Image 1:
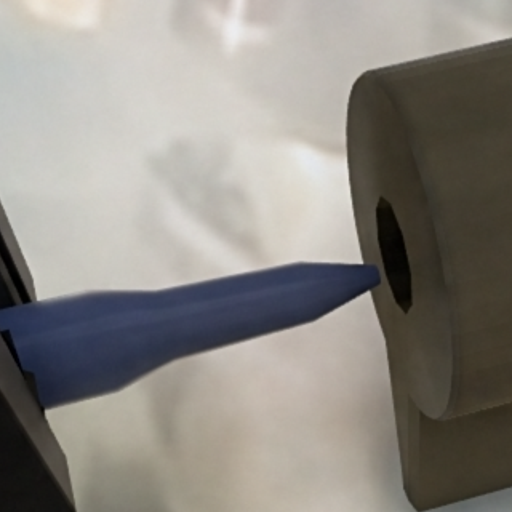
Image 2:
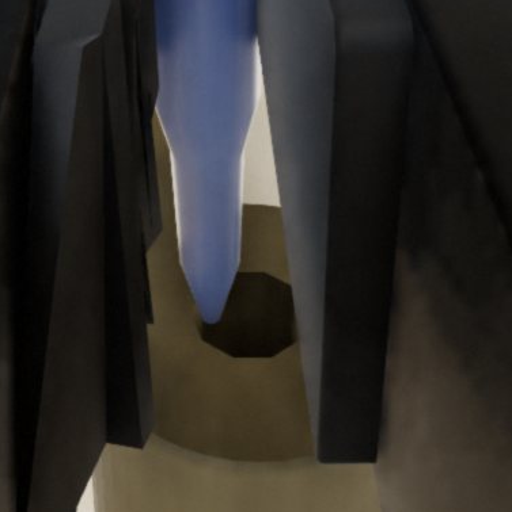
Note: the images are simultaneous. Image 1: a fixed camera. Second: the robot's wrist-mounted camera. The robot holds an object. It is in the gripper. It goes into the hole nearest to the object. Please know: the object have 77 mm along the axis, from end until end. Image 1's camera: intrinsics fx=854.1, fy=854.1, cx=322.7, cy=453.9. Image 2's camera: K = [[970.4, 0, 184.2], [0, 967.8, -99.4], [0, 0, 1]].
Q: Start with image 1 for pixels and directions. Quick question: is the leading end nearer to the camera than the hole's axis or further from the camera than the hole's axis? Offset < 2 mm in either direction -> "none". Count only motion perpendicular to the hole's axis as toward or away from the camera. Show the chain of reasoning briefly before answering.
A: Image 1: leading end at (377, 274), hole at (393, 255)
Image 2: leading end at (211, 316), hole at (249, 312)
Let g be the gap along the axis, d the offset away from image 1's camera, and s the offset downward in image 1
s ≈ 1.4 mm
In image 1 it looks 1.9 mm out along the axis: 0.98 g + 0.22 d = 1.9
In image 2 it looks -3.9 mm across the axis (right is positive): 0.5 d - 0.87 s = -3.9
Solving: g = 3.1 mm, d = -5.4 mm
So: Nearer
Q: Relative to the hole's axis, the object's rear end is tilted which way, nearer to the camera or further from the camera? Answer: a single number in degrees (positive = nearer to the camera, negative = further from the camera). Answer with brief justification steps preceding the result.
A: If it were straight, the object would be seen about 79° from end-on
It's seen about 77° from end-on
Its rear end leans 79 - 77 = 2° nearer to the camera, so its leading end points further from the camera
So: 2
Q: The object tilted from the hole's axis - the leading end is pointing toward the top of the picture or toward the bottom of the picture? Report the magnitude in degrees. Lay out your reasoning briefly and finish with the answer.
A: Leading end at (377, 274)
30 mm back along its center line: (74, 348)
If it were straight, that would be at (76, 349)
The difference has a component of 2.2 px toward the top of the picture
At about 10.74 px/mm, that's 2.2 / 10.74 = 0.2 mm
Its rear end leans asin(0.2 / 30) = 0° that way
So: 0 degrees
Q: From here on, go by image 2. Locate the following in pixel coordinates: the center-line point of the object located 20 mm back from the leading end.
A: (207, 159)
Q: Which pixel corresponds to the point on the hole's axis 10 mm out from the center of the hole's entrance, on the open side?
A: (250, 238)
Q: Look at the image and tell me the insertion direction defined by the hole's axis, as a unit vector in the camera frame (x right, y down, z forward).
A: [0.01, 0.93, 0.38]
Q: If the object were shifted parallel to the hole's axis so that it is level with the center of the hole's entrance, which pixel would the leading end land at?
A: (211, 339)
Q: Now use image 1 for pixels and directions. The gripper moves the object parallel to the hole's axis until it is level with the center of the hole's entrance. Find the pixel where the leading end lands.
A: (408, 267)
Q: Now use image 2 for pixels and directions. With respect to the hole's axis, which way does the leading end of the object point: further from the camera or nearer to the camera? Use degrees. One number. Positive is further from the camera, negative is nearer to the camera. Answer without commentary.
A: 2
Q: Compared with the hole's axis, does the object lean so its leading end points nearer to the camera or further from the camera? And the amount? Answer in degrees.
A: 2 degrees further
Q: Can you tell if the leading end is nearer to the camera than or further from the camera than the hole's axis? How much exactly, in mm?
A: 3.8 mm nearer
